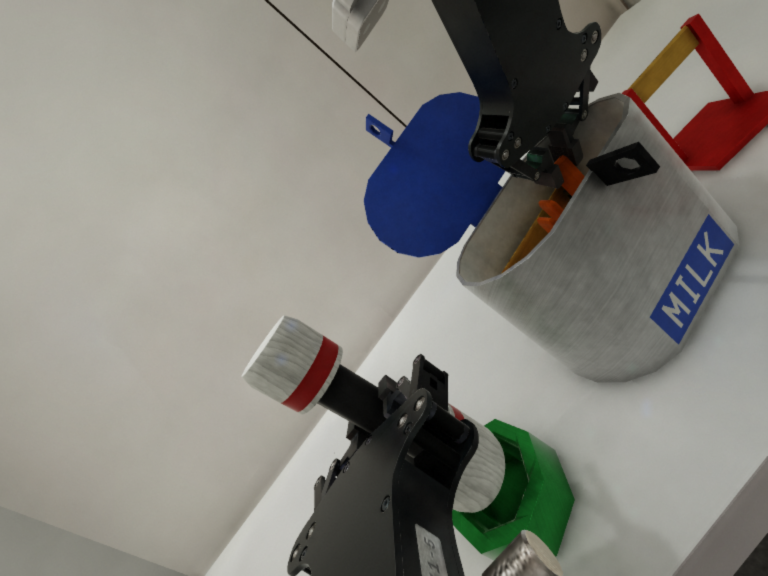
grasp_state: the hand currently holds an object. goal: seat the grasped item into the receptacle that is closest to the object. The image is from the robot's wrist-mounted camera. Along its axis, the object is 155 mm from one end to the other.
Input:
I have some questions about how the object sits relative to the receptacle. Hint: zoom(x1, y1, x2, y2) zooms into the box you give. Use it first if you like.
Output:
zoom(160, 146, 590, 576)
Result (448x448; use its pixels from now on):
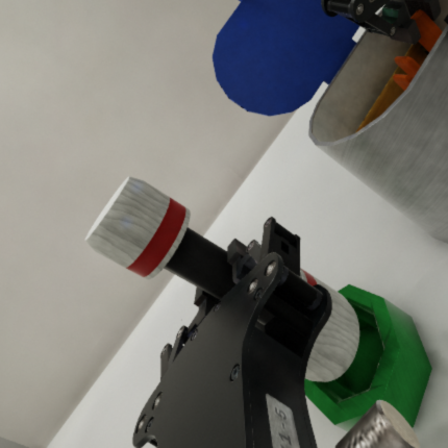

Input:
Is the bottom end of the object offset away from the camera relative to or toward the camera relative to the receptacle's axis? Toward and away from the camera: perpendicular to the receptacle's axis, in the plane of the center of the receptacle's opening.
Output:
Toward

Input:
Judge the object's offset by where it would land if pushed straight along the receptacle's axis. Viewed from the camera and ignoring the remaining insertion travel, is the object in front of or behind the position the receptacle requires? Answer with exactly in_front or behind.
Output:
in_front

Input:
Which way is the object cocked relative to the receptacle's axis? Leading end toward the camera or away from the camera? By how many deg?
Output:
Away, 1.0 deg

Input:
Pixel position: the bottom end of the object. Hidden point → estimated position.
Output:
(327, 336)

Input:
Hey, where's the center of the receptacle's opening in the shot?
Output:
(342, 345)

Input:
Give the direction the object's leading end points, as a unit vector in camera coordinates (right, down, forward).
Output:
[0.78, 0.57, 0.27]

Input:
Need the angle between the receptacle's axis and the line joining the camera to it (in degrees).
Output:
45.7 deg

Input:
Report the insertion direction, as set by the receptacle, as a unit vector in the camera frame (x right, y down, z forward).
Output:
[0.78, 0.57, 0.25]

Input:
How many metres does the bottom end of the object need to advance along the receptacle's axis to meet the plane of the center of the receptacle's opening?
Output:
0.017 m

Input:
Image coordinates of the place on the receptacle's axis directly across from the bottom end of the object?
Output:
(323, 334)

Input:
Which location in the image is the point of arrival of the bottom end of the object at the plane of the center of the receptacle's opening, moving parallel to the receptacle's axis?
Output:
(346, 347)
